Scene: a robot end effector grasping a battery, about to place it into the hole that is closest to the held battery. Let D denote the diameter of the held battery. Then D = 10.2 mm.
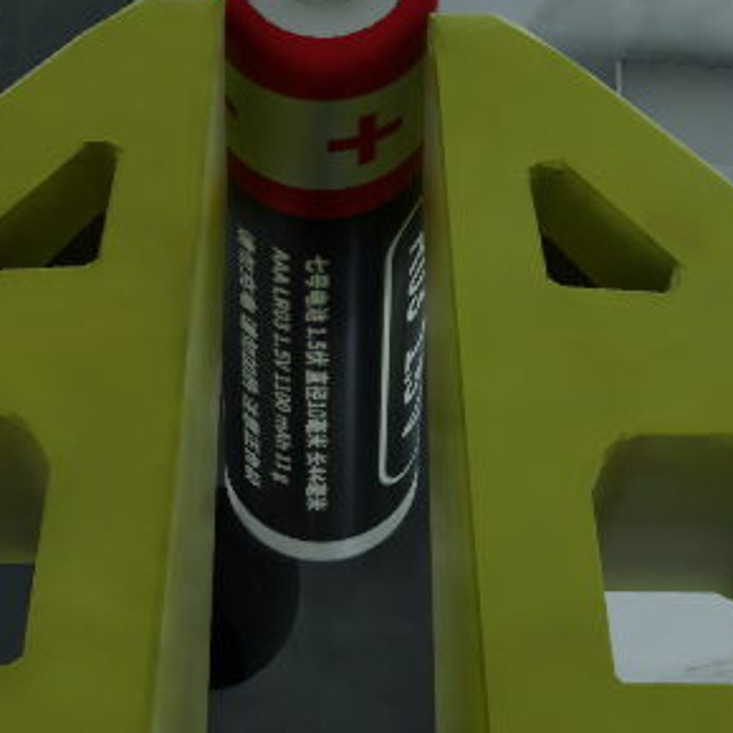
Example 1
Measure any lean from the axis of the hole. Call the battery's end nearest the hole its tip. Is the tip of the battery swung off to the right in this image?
Yes.
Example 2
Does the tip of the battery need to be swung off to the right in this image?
No.
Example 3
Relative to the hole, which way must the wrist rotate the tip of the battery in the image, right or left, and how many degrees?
Left, 8 degrees
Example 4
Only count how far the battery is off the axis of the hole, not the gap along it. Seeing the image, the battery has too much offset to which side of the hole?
The right
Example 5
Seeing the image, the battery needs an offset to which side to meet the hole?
The left
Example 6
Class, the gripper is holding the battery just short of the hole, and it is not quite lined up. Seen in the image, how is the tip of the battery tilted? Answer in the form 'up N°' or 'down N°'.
down 15°
